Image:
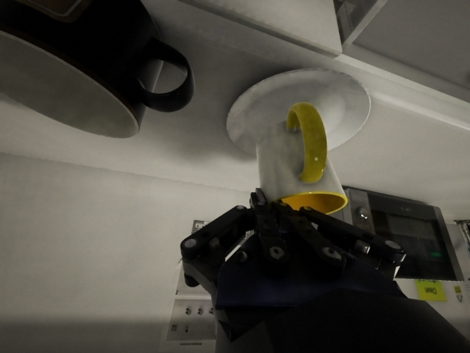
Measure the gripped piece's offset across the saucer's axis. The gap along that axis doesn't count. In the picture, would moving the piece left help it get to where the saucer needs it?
No
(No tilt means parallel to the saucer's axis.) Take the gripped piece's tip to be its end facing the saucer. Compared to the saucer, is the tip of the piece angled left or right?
Left.
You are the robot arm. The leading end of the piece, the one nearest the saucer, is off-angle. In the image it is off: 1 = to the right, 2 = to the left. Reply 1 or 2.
2
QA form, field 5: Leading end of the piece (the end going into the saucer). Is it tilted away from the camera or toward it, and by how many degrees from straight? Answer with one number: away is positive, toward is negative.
11°
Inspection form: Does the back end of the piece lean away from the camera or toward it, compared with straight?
The back end leans 11° toward the camera.
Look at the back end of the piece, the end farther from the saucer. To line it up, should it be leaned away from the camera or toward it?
Away
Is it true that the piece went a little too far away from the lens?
No
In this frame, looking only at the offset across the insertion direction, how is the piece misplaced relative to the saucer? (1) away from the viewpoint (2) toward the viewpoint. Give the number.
2
